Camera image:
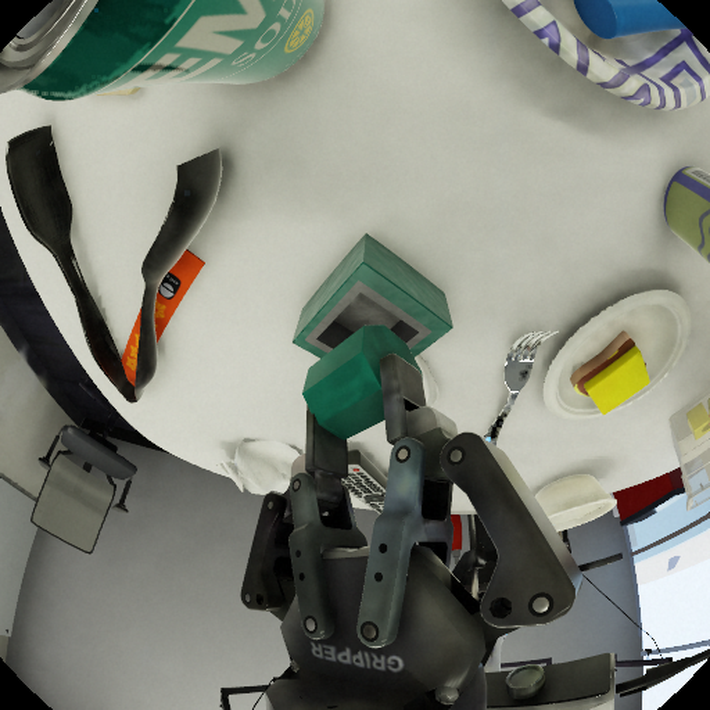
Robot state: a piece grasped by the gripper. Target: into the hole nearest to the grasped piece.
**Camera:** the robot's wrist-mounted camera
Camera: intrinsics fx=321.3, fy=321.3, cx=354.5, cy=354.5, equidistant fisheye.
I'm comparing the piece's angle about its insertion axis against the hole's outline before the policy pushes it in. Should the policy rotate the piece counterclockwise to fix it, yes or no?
Yes.
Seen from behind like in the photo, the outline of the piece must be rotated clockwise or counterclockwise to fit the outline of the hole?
counterclockwise
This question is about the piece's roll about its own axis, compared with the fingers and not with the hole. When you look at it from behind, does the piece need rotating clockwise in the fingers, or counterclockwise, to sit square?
clockwise
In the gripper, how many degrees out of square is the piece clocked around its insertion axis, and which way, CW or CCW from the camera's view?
5° CCW
